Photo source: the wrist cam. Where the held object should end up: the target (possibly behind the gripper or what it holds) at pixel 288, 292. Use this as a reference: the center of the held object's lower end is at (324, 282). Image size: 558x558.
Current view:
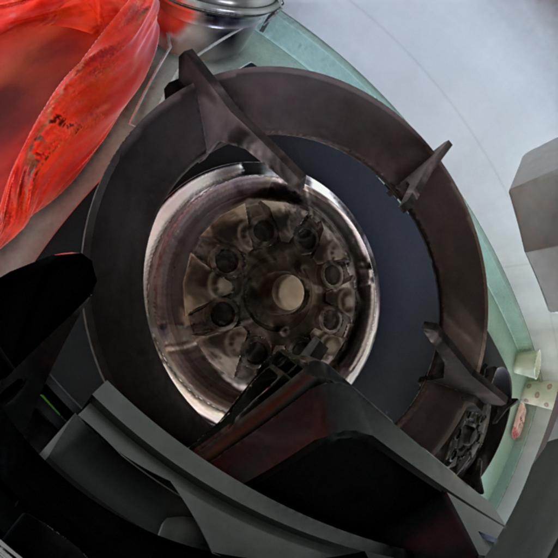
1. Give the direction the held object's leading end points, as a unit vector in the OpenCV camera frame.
[-0.38, 0.24, 0.89]
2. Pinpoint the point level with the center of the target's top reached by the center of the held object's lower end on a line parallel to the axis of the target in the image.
(290, 287)
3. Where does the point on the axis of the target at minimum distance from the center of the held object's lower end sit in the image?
(322, 288)
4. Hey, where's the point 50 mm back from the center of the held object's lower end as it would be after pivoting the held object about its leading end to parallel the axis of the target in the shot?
(386, 273)
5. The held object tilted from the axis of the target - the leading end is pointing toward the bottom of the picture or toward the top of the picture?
down
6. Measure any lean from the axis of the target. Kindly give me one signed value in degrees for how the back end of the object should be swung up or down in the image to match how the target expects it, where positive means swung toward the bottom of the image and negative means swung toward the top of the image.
+9°
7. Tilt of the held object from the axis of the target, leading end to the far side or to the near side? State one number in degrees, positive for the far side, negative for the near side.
1
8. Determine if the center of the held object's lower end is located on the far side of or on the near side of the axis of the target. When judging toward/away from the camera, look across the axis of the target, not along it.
far side
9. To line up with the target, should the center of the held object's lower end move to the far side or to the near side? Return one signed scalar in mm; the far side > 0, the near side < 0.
-1.9
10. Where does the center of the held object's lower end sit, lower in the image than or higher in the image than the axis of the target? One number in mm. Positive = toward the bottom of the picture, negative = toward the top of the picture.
-3.2
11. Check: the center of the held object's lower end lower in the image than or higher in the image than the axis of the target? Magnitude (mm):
higher, 3.2 mm
